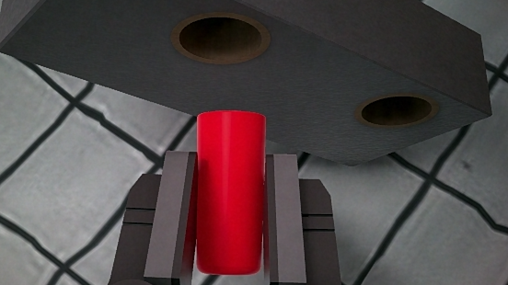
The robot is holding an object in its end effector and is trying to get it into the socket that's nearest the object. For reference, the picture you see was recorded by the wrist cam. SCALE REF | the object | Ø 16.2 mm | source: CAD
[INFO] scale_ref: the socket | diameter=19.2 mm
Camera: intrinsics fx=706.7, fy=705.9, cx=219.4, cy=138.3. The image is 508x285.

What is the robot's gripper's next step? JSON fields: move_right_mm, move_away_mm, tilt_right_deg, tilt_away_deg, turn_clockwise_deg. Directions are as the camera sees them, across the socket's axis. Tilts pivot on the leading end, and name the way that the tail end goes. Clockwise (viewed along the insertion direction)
{"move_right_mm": -2.9, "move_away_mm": -10.1, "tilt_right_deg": 0, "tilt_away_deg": -15, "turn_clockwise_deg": 0}
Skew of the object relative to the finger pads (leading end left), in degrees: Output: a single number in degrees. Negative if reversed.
1
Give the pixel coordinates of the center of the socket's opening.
(220,39)
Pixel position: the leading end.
(231,116)
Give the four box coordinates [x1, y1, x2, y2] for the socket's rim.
[179, 17, 262, 60]
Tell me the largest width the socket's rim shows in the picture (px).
83
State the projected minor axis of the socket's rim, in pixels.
43
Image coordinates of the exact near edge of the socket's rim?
(220,17)
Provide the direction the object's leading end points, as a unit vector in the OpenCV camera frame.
[0.02, -0.99, 0.14]
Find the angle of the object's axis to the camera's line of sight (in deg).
80
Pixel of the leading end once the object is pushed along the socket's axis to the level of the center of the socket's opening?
(232,61)
